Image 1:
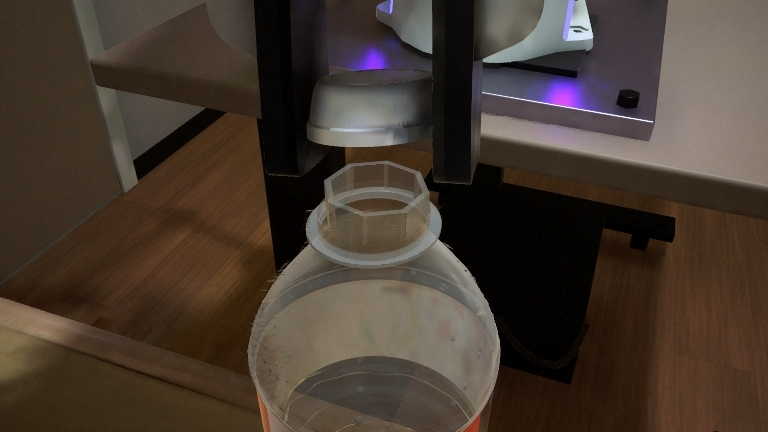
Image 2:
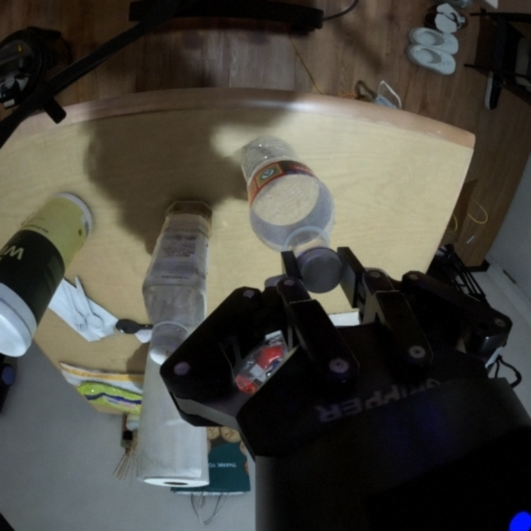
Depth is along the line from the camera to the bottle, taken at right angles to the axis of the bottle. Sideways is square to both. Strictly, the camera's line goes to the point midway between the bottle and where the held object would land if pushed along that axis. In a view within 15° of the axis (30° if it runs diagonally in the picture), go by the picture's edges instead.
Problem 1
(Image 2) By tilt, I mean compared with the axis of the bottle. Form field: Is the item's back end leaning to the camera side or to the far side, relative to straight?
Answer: The back end leans 16° to the camera side.

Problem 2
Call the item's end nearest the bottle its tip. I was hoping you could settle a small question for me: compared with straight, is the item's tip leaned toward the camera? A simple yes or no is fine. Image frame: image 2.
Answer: No
